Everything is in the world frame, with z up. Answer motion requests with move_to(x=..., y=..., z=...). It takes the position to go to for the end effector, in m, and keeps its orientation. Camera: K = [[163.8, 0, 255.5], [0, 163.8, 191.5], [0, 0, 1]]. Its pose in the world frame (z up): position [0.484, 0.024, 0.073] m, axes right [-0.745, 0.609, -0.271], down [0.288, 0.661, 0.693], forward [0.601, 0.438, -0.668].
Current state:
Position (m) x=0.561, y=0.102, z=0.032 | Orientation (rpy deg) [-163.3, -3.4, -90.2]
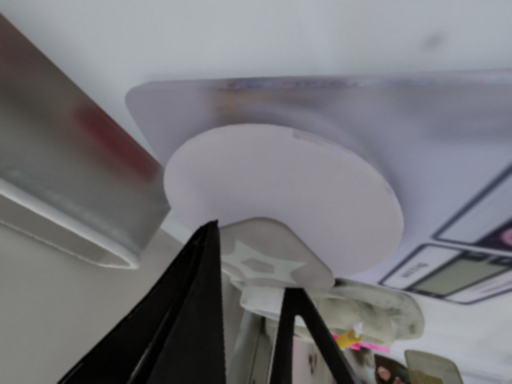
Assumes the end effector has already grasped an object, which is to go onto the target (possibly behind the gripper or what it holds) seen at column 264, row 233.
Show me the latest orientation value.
[-163.3, -3.4, -90.2]
